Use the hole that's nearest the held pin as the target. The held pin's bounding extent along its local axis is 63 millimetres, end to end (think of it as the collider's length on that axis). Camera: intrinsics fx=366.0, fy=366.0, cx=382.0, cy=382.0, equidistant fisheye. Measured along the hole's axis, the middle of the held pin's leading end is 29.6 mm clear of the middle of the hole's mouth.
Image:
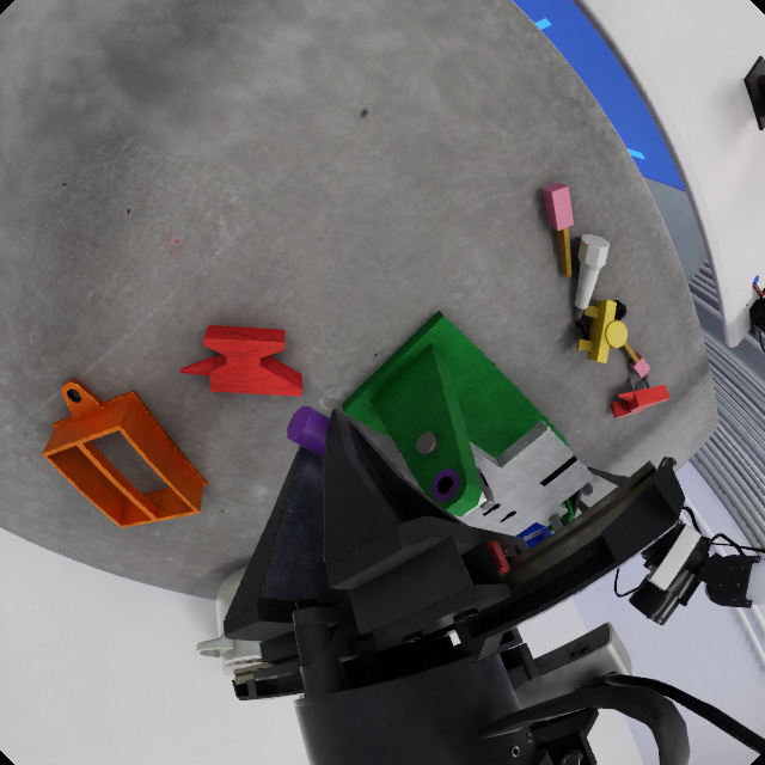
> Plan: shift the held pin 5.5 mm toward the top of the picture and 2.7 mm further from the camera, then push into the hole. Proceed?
Not yet. Tilt the held pin's back end 2.3 deg toward the bottom of the picture, pivoting on its leading end. Then make that move, and push it straight in.
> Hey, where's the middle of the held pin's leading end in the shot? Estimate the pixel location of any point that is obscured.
(406, 480)
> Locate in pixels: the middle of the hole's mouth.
(445, 485)
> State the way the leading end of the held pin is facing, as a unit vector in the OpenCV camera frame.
[0.68, 0.49, 0.55]
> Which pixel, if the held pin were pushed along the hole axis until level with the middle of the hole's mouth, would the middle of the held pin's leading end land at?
(444, 496)
